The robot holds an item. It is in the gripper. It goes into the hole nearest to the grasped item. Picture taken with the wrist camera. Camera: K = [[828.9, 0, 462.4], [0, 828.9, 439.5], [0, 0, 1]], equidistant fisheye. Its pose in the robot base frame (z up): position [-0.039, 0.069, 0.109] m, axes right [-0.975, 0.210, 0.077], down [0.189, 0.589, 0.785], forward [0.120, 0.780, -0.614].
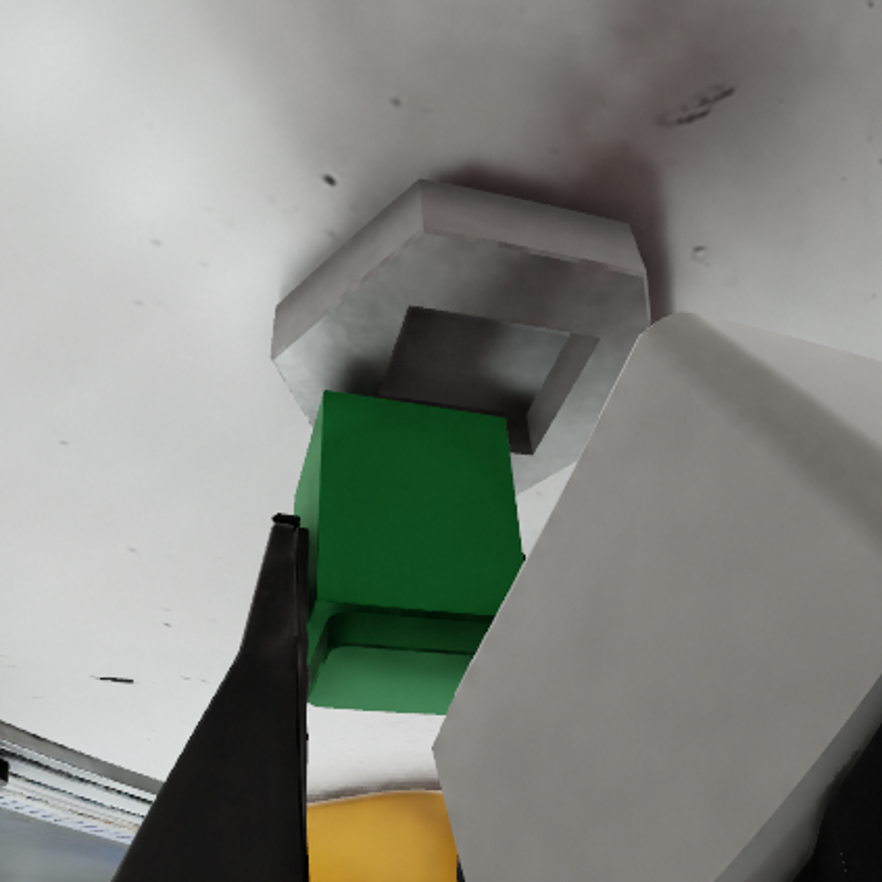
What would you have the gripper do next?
Shift the item 15.7 mm right and 11.1 mm toward the camera. Then guide it straight in.

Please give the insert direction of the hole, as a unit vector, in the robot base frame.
[0.00, 0.00, -1.00]

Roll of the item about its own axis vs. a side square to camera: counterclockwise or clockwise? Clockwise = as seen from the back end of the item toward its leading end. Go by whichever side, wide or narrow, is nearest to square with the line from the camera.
Clockwise

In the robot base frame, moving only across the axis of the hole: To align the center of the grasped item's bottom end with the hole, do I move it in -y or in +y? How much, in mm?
-y, 7.9 mm

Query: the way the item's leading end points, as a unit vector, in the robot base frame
[-0.01, 0.00, -1.00]

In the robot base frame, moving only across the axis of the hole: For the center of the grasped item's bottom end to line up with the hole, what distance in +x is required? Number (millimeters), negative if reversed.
-17.6

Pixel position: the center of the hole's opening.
x=477, y=388

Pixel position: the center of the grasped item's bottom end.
x=394, y=459

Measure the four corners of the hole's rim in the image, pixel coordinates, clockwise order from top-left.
x=408, y=305, x=601, y=338, x=532, y=455, x=365, y=435

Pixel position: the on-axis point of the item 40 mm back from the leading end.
x=400, y=665

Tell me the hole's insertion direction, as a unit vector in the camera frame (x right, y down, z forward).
[-0.08, -0.79, 0.61]

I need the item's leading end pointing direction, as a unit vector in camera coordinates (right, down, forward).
[-0.07, -0.79, 0.61]

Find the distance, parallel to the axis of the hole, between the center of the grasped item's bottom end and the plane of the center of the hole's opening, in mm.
5.7 mm

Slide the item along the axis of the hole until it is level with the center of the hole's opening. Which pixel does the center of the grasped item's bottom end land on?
x=393, y=434

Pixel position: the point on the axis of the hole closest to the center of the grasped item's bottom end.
x=480, y=413
